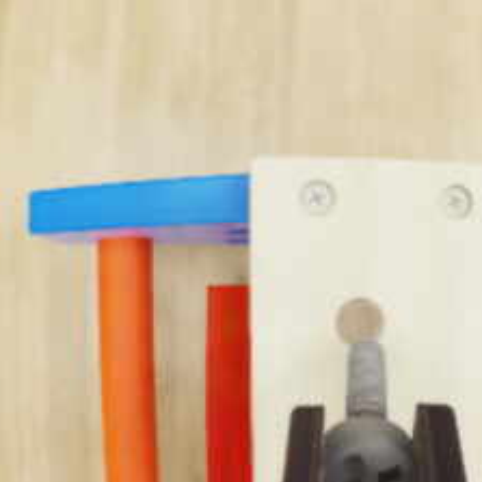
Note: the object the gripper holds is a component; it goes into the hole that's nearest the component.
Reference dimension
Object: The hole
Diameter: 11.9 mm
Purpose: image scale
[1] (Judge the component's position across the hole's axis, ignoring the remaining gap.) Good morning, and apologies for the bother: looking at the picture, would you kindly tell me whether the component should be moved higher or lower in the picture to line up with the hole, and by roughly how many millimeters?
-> Higher, by 5 mm

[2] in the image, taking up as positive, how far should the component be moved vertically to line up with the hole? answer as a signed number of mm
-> +5 mm

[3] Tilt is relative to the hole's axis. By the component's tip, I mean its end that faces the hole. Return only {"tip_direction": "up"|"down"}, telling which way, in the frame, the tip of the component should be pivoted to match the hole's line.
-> {"tip_direction": "down"}

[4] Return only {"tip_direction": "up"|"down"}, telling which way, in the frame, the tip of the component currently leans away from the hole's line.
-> {"tip_direction": "up"}

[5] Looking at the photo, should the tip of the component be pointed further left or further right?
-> It should be pointed further left.
